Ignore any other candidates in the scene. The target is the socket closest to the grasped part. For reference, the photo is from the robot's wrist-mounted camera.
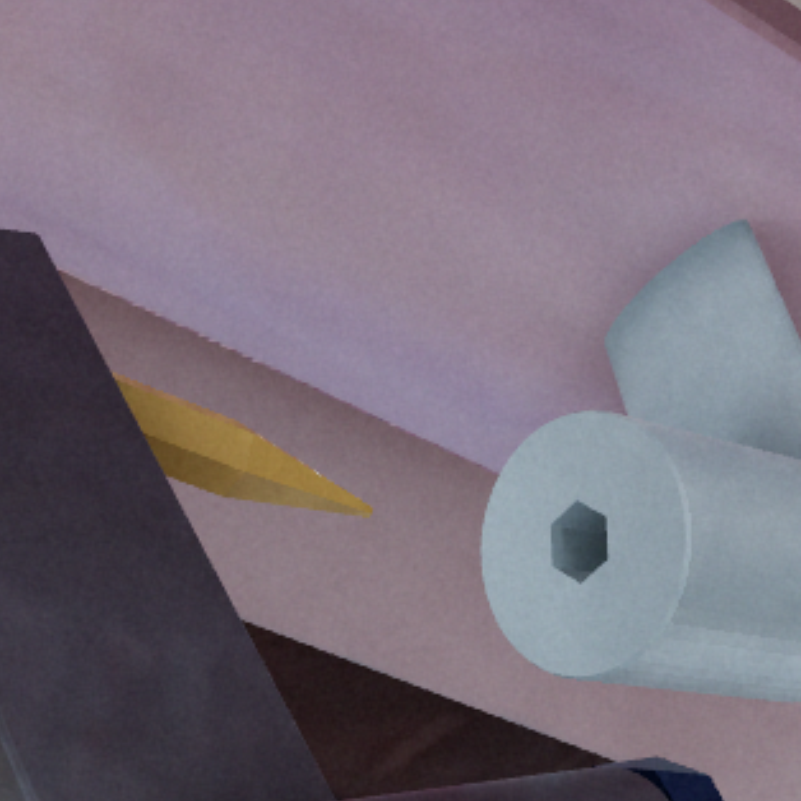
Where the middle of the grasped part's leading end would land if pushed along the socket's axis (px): x=543, y=542
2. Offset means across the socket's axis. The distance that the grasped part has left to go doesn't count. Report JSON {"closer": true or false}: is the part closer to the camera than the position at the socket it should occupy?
{"closer": false}
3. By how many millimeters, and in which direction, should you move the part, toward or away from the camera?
4.0 mm toward the camera
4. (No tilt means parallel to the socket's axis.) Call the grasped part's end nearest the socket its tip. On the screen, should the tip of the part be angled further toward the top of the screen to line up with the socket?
Yes
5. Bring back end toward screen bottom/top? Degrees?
Toward screen bottom, 9°
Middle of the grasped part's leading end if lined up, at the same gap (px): x=404, y=510
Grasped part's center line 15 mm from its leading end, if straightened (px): x=236, y=488
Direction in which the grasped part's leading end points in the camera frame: [0.79, 0.40, 0.46]
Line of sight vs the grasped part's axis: 58°
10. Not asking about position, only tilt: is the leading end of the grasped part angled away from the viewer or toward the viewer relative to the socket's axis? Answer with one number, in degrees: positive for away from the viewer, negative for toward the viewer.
-13
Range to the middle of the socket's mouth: 18.8 cm
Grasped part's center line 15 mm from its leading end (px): x=220, y=454
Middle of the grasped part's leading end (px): x=369, y=511
